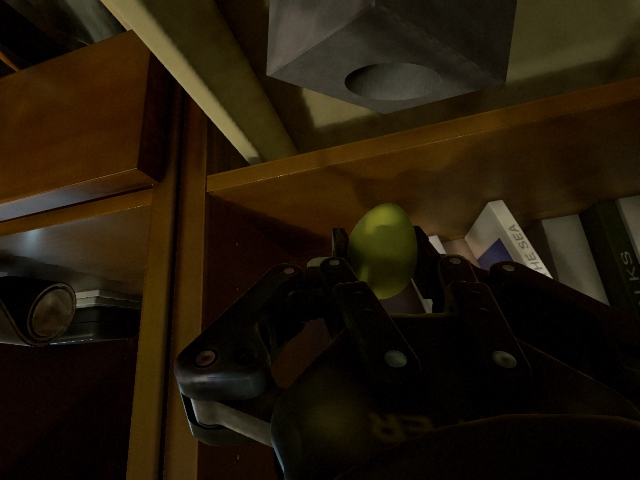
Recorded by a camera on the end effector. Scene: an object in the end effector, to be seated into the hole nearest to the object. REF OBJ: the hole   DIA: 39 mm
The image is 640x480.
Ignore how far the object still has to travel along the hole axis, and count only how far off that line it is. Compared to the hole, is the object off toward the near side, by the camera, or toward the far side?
Toward the far side, 7.5 mm.
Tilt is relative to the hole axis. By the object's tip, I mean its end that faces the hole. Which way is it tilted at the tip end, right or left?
right
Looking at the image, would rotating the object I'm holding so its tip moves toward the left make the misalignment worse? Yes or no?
No
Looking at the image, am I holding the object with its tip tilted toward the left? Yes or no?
No
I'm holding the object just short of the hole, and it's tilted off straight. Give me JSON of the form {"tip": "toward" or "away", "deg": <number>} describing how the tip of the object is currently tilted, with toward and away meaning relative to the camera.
{"tip": "toward", "deg": 30}
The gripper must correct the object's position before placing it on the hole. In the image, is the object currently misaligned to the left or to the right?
To the right
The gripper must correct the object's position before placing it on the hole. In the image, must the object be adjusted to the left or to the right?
To the left
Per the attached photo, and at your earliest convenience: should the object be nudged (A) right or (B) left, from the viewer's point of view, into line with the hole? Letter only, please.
B
